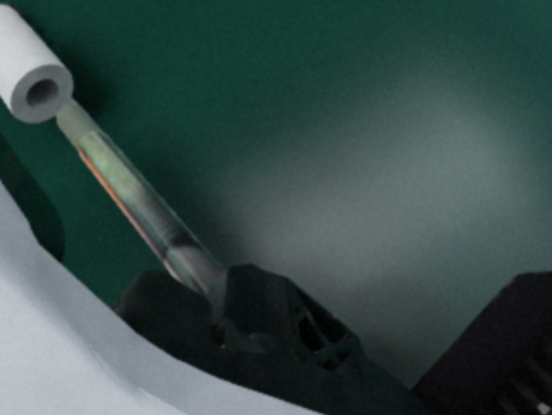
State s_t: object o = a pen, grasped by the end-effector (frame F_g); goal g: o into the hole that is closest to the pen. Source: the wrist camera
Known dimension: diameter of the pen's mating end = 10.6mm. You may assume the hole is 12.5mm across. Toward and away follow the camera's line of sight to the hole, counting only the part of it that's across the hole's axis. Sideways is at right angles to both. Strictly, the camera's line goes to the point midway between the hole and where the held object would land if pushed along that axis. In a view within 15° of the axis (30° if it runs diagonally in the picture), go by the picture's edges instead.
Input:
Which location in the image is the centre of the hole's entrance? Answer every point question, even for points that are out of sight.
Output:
[42, 94]

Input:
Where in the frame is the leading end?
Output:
[68, 114]

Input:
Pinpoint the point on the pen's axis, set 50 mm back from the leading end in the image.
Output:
[150, 214]

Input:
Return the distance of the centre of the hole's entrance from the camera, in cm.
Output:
23.9 cm

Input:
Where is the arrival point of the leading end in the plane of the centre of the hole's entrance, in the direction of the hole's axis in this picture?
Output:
[43, 83]

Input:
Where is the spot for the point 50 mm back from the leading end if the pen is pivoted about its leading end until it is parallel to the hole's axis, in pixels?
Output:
[149, 214]

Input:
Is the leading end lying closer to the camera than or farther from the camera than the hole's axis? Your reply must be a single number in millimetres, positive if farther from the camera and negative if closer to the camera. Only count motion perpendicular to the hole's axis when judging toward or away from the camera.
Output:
-4

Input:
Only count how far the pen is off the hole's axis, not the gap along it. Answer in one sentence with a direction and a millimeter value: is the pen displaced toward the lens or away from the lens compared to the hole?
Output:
It is displaced 4 mm toward the lens.

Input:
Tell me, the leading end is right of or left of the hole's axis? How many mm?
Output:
Right, 3 mm

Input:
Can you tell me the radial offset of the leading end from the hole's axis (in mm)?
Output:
5 mm

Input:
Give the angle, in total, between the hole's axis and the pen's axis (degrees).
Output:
0 degrees
